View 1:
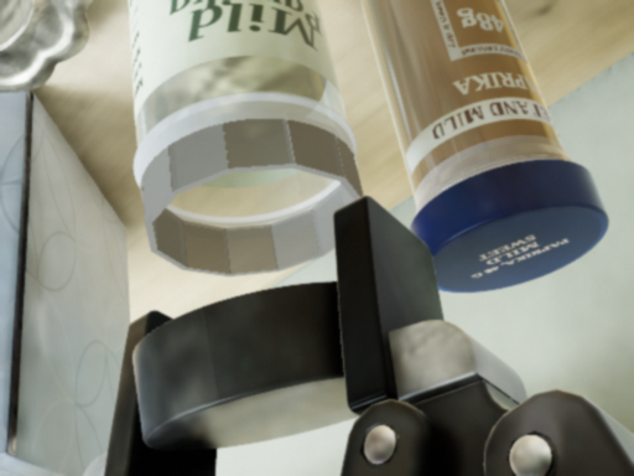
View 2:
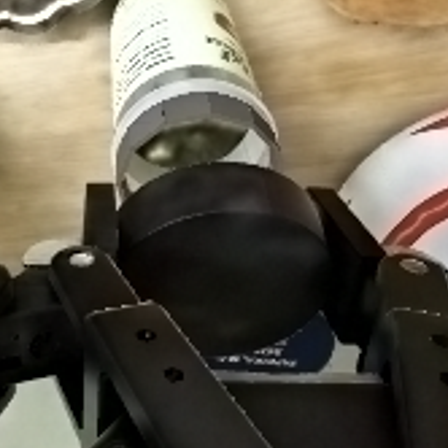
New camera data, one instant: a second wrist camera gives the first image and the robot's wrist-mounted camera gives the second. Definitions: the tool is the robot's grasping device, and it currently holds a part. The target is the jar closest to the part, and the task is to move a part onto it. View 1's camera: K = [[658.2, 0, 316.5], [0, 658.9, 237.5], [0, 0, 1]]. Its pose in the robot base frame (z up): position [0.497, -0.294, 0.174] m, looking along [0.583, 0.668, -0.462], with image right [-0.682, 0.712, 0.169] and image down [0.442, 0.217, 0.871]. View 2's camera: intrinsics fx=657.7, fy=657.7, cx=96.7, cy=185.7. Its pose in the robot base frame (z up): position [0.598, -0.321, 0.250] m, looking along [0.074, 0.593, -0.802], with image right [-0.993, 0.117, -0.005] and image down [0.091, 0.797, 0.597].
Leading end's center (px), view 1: [271, 335]
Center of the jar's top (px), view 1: [257, 227]
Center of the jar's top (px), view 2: [200, 185]
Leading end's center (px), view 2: [211, 243]
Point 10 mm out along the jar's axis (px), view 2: [205, 208]
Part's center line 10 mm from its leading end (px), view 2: [216, 274]
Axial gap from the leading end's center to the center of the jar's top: 0.0235 m
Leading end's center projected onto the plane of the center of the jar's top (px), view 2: [199, 185]
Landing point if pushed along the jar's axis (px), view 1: [256, 228]
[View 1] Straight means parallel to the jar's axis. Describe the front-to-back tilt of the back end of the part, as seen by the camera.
Leaning away from the camera
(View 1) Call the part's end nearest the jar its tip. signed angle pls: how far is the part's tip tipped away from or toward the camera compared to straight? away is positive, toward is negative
-3°
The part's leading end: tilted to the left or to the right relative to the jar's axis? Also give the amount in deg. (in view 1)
3° left
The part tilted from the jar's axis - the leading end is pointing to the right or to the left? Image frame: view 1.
Left
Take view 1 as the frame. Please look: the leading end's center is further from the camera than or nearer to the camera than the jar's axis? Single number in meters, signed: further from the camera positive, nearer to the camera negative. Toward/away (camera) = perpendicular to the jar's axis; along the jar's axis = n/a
0.0001
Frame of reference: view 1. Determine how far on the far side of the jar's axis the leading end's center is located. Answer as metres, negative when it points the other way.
0.0001
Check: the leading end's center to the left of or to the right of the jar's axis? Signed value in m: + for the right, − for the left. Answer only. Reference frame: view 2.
-0.0002
